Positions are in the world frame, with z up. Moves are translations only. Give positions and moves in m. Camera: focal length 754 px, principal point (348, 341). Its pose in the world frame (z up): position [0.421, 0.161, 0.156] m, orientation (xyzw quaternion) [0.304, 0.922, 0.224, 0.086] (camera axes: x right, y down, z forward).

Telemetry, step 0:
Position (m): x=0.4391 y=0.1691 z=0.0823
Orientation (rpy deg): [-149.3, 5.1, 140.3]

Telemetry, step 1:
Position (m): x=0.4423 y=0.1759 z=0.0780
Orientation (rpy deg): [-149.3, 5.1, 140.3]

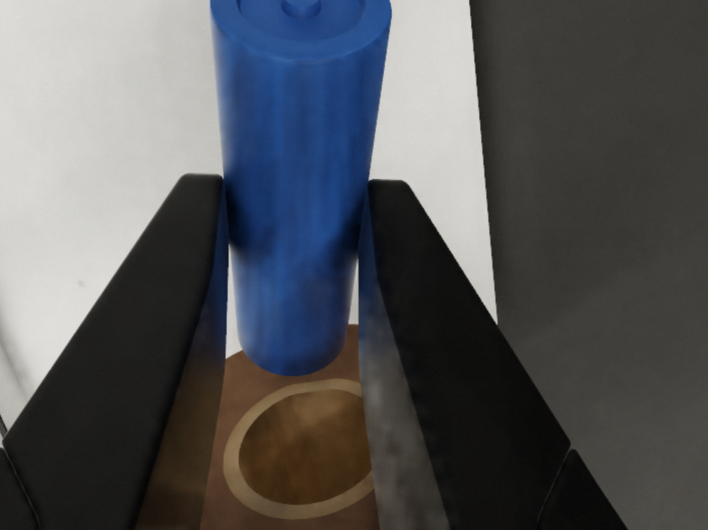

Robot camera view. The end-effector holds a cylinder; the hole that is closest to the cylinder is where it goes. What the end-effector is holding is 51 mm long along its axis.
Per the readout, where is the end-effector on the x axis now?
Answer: 0.4423 m
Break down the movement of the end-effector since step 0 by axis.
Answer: x=0.0032 y=0.0068 z=-0.0043
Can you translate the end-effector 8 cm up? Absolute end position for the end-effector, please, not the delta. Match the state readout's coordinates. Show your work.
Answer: Now at x=0.4423 y=0.1759 z=0.0780
Move by x=0.0000 y=0.0000 z=0.0800
x: 0.4423 + 0.0000 = 0.4423
y: 0.1759 + 0.0000 = 0.1759
z: 0.0780 + 0.0800 = 0.1580
Answer: x=0.4423 y=0.1759 z=0.1580
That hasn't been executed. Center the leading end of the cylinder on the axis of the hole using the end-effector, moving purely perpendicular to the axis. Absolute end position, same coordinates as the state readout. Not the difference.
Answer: x=0.4432 y=0.1777 z=0.0868
